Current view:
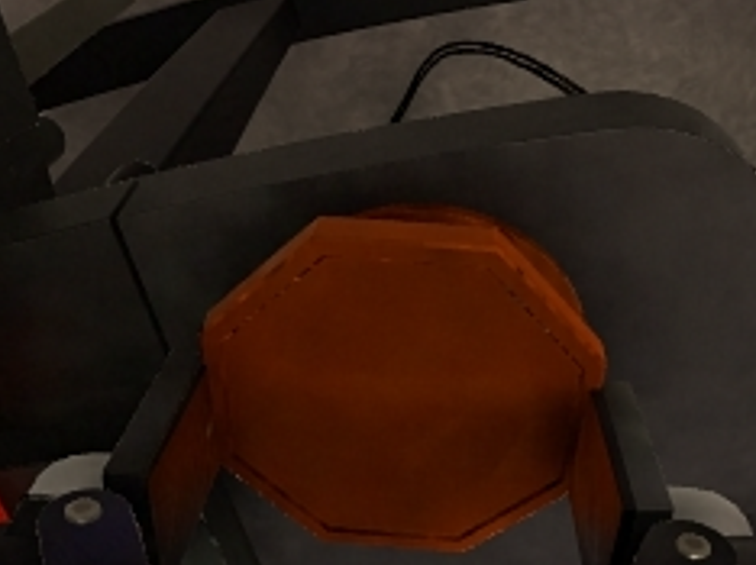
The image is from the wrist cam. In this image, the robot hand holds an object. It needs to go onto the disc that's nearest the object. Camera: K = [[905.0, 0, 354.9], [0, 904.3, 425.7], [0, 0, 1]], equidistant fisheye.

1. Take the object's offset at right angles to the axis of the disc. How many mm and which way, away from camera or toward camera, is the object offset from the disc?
12 mm toward the camera.
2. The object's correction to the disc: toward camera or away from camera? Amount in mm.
Away from camera, 12 mm.
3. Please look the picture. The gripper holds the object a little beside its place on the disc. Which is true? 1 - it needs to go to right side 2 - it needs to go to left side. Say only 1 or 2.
1
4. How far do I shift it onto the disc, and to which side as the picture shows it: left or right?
4 mm to the right
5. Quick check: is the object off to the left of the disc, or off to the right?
It's off to the left.
